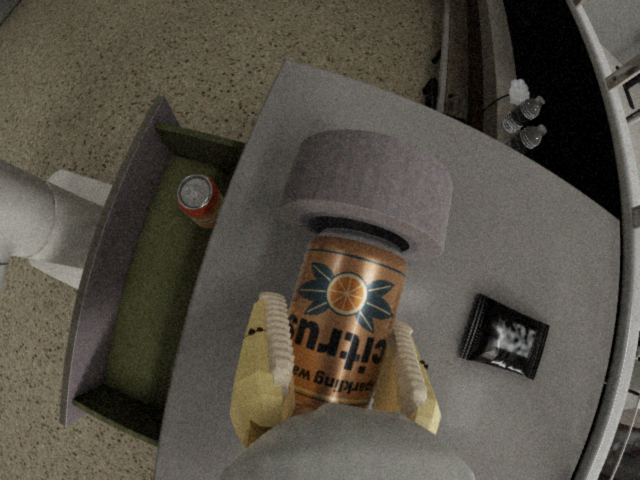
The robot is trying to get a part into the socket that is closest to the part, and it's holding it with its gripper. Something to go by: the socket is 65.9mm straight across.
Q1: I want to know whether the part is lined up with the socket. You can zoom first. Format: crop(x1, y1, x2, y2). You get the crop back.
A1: crop(230, 150, 500, 420)
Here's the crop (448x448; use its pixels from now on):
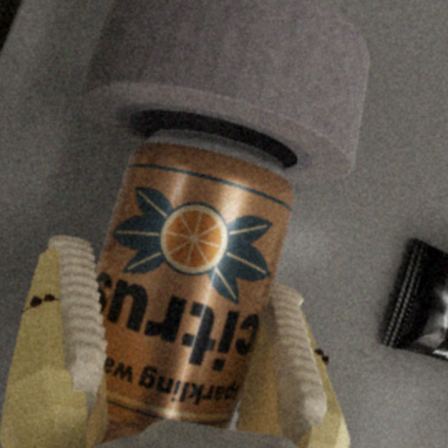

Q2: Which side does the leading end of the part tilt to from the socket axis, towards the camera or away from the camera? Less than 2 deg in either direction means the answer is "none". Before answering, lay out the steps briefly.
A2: If it were straight, the part would be seen about 77° from end-on
It's seen about 77° from end-on
Its rear end leans 77 - 77 = 0°
=> none

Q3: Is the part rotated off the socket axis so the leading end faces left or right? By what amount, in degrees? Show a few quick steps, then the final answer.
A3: Leading end at [218, 152]
50 mm back along its center line: [184, 278]
If it were straight, that would be at [185, 279]
The difference has a component of 1.0 px left
At about 2.67 px/mm, that's 1.0 / 2.67 = 0.4 mm
Its rear end leans asin(0.4 / 50) = 0° that way
=> 0 deg
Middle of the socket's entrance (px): [212, 143]
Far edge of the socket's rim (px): [208, 160]
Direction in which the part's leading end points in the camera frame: [0.27, -0.94, 0.19]
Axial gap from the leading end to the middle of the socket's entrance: 2.1 mm
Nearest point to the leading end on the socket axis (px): [211, 148]
